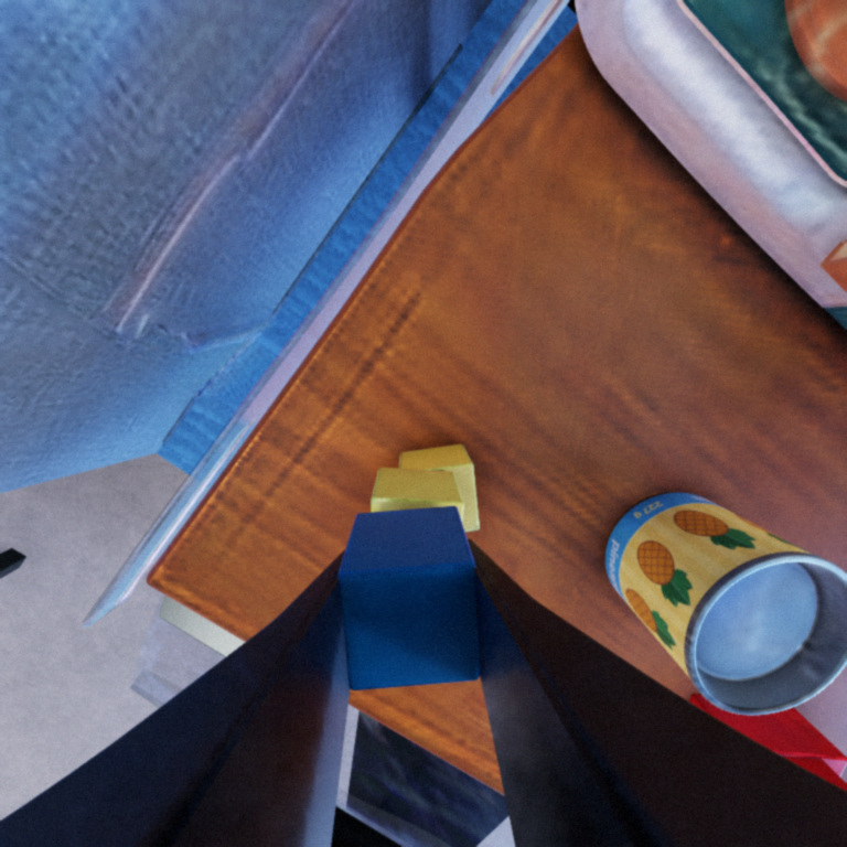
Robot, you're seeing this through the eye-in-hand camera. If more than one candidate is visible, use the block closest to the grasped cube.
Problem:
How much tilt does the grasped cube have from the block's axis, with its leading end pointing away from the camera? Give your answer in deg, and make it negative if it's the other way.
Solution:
1.1

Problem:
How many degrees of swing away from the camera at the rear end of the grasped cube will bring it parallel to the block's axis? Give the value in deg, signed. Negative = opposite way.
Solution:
1.1

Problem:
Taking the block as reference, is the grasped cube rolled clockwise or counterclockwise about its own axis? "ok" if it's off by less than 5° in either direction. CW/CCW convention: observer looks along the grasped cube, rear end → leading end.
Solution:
Counterclockwise

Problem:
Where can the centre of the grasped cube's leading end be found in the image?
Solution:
(410, 555)

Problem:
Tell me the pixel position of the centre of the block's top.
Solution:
(416, 545)

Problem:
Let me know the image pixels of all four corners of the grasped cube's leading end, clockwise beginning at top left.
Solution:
(355, 512), (457, 504), (461, 596), (365, 604)

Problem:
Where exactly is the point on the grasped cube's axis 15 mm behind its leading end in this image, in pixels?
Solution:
(410, 588)

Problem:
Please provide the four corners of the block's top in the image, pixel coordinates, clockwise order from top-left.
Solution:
(370, 498), (465, 500), (458, 589), (368, 588)

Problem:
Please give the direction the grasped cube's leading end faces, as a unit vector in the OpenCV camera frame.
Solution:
[-0.04, -0.20, 0.98]

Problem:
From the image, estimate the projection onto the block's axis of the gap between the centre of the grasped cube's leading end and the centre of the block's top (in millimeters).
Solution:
9

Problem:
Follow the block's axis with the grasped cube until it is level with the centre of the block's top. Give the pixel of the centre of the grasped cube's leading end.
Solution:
(410, 540)

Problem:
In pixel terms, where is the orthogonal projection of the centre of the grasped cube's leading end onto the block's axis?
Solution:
(416, 561)

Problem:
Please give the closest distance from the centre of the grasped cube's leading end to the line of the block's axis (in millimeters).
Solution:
3

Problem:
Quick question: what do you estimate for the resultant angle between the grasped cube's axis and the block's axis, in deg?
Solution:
1.1
